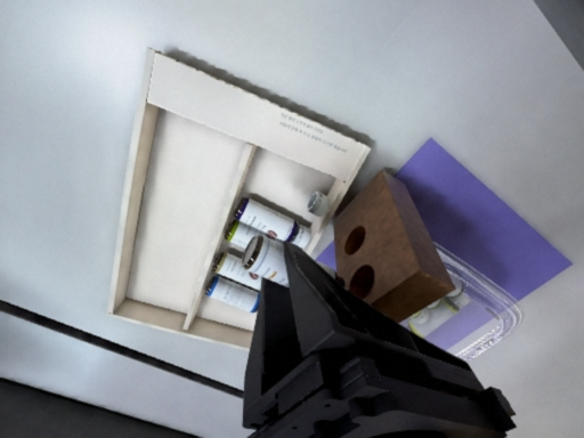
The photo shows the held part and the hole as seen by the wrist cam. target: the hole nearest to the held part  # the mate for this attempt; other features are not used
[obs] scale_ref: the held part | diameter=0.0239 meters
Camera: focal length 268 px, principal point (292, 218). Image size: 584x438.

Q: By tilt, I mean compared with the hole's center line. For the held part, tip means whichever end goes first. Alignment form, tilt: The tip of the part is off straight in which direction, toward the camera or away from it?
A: The tip is off straight by 5° away from the camera.

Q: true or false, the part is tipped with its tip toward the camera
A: false

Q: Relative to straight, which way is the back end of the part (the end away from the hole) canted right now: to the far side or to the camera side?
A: Camera side

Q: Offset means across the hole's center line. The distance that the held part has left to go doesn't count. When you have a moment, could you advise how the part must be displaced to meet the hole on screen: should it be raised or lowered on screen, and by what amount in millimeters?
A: Raised, 11.6 mm

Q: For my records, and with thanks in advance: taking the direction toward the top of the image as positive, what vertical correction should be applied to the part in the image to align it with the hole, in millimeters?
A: +11.6 mm

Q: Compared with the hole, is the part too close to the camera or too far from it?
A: Too far

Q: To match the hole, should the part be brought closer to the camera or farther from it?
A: Closer

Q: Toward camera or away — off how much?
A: 3.1 mm away from the camera.
